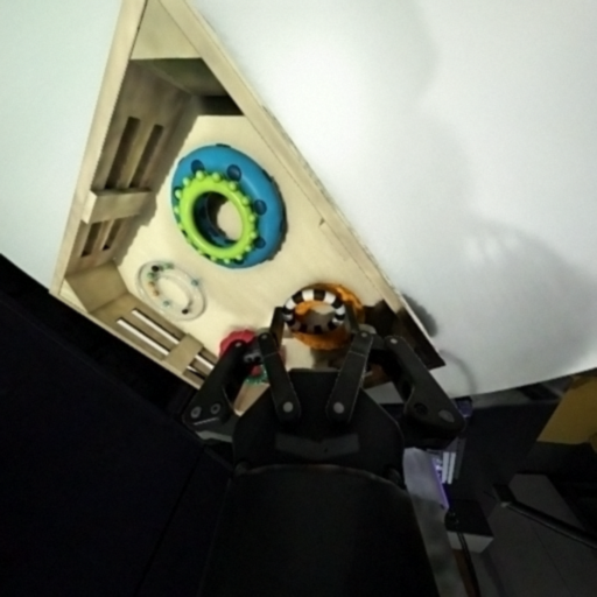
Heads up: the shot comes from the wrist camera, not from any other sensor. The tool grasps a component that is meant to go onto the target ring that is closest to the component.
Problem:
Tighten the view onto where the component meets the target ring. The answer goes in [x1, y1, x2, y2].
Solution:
[220, 210, 400, 390]
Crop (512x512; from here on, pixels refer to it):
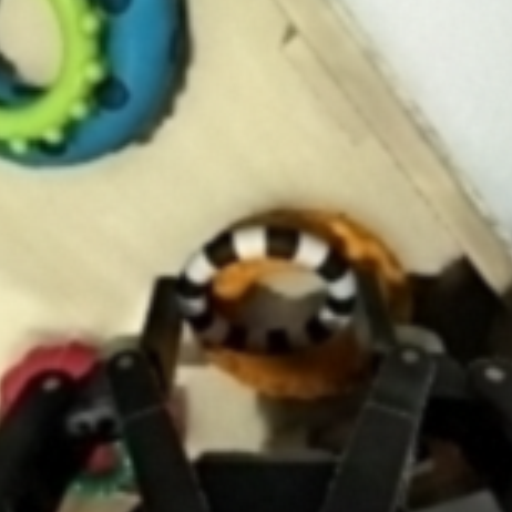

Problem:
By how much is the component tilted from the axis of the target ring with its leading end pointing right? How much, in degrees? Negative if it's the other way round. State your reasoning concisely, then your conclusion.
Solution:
Leading end at [265, 286]
10 mm back along its center line: [265, 308]
If it were straight, that would be at [262, 304]
The difference has a component of 3.7 px right
At about 3.03 px/mm, that's 3.7 / 3.03 = 1.2 mm
Its tail end leans asin(1.2 / 10) = 7° that way, so its leading end points left
Answer: -7

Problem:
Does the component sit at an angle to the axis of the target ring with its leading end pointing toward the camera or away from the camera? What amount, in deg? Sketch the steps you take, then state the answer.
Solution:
If it were straight, the component would be seen about 37° from end-on
It's seen about 48° from end-on
Its tail end leans 48 - 37 = 11° away from the camera, so its leading end points toward the camera
Answer: toward, 11 degrees

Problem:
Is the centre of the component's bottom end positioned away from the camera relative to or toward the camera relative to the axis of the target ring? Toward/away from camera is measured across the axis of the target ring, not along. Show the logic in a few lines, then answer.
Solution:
Leading end at [265, 286], target ring at [293, 329]
Gap along the axis ≈ 8.1 mm
Pushed straight on, it lands at [267, 273]
Its miss has a component of 52.6 px toward the camera
Scale that way ≈ 2.14 px/mm
Offset = 52.6 / 2.14 = 24.6 mm
Answer: toward
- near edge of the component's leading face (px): [272, 223]
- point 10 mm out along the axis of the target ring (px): [292, 347]
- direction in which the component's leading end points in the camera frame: [0.04, -0.70, 0.72]
